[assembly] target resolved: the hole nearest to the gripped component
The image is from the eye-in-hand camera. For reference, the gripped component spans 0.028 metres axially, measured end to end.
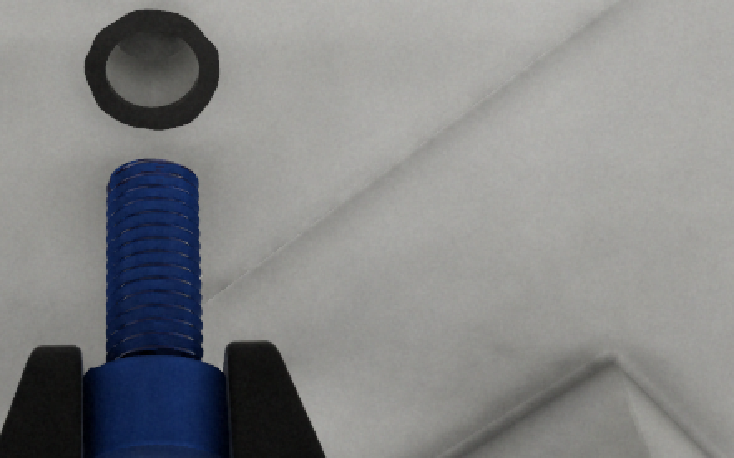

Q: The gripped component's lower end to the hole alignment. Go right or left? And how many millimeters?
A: right, 0.2 mm

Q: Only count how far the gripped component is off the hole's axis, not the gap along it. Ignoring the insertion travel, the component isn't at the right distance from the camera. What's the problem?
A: It's too far from the camera.

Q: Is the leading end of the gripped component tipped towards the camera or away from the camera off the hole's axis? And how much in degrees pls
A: towards, 23°

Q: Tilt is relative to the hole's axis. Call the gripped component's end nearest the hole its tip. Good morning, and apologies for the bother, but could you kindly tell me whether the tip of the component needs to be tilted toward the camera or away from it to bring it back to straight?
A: Away

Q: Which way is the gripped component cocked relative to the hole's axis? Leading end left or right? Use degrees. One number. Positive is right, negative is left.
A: +1
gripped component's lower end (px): [152, 180]
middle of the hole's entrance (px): [152, 71]
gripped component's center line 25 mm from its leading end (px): [155, 441]
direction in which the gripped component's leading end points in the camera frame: [-0.01, -0.88, 0.47]
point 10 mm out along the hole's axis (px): [153, 127]
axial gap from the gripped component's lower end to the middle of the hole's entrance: 14.8 mm
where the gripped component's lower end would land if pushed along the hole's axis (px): [150, 94]
